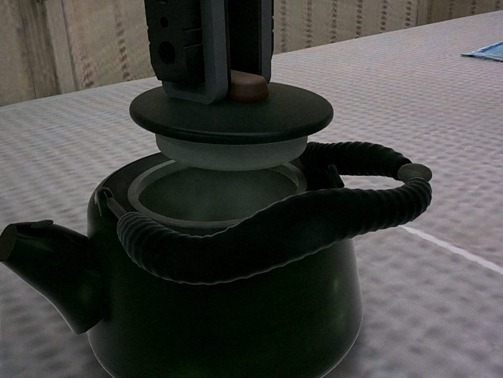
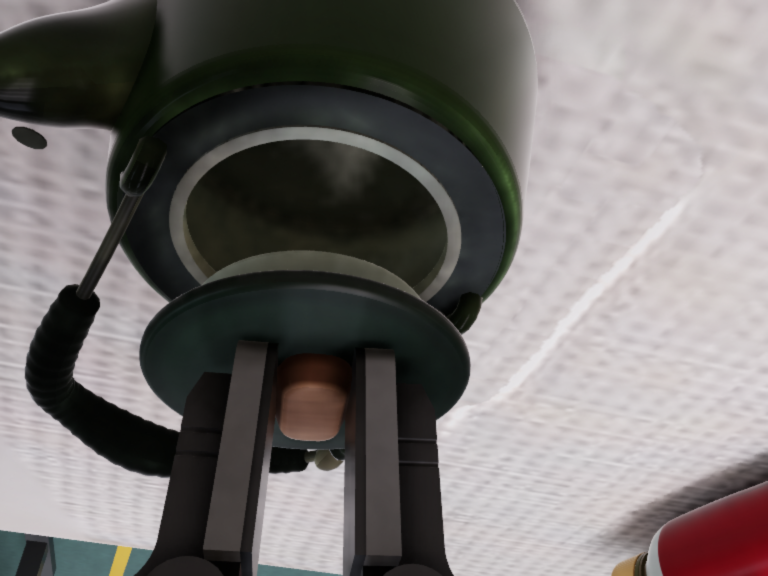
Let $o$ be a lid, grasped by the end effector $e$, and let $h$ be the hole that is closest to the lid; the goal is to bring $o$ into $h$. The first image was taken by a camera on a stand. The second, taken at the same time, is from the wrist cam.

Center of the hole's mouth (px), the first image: (217, 182)
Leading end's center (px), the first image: (231, 143)
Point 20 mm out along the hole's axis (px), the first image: (213, 125)
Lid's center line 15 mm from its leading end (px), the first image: (232, 96)
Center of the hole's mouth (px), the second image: (316, 244)
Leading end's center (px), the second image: (310, 323)
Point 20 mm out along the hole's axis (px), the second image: (307, 322)
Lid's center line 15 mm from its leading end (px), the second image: (306, 389)
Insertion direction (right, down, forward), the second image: [0.02, -0.76, 0.64]
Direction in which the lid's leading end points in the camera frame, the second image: [0.00, -0.80, 0.60]
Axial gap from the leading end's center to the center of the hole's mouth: 15.1 mm
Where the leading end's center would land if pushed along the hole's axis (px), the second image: (316, 266)
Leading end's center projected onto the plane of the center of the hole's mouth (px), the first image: (234, 186)
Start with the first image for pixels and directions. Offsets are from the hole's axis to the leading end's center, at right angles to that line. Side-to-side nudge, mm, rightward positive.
-5.4 mm
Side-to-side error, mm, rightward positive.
5.4 mm
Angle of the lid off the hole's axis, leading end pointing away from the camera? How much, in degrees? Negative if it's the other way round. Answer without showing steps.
0.6
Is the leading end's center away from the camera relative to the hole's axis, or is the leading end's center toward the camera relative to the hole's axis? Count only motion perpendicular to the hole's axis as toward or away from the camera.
Toward
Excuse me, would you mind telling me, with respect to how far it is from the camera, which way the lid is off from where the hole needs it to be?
Too near the camera
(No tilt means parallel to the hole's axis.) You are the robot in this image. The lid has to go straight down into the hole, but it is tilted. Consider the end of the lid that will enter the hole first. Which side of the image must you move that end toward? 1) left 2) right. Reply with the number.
2
